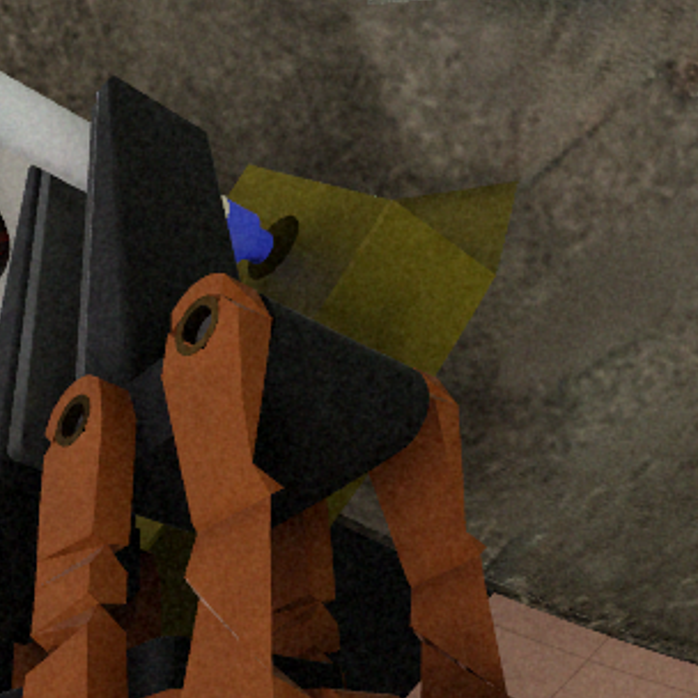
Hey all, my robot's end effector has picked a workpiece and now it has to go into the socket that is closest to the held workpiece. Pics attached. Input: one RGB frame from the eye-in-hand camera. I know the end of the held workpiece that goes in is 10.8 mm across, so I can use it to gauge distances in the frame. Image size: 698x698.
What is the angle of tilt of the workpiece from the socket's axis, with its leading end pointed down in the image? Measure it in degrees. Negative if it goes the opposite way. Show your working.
Leading end at (261, 247)
50 mm back along its center line: (41, 132)
If it were straight, that would be at (48, 99)
The difference has a component of 29.2 px down in the image
At about 5.78 px/mm, that's 29.2 / 5.78 = 5.1 mm
Its back end leans asin(5.1 / 50) = 6° that way, so its leading end points up in the image
Answer: -6

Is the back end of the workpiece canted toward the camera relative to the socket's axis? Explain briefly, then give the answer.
If it were straight, the workpiece would be seen about 65° from end-on
It's seen about 55° from end-on
Its back end leans 65 - 55 = 10° toward the camera, so its leading end points away from the camera
Answer: Yes
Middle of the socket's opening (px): (272, 247)
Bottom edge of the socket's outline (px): (250, 278)
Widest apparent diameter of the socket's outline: 76 px
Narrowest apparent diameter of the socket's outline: 32 px
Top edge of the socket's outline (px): (294, 215)
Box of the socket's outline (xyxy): [248, 215, 298, 279]
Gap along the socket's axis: 1.5 mm
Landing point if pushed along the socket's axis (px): (267, 251)
